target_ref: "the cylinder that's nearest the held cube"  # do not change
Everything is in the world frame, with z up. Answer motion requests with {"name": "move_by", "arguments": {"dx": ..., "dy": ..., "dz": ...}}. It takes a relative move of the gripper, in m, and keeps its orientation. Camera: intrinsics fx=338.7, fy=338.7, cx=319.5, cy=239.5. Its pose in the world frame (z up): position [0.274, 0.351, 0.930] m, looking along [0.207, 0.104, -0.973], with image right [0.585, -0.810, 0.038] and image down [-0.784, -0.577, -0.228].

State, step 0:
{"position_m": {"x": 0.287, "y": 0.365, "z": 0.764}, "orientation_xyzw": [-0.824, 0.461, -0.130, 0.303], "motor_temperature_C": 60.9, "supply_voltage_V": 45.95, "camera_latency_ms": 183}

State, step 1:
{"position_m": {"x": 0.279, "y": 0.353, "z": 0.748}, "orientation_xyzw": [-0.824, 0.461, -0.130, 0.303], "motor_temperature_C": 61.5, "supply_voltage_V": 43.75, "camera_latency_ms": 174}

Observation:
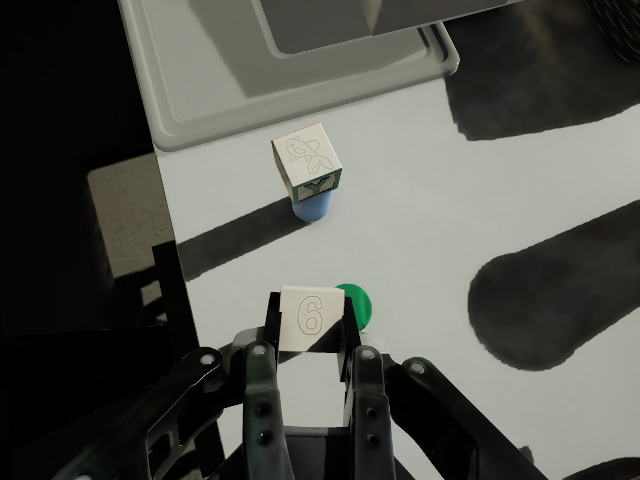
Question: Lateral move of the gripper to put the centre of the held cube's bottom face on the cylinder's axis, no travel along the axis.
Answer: {"name": "move_by", "arguments": {"dx": 0.016, "dy": -0.017, "dz": 0.000}}

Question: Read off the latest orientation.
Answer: [-0.824, 0.461, -0.130, 0.303]
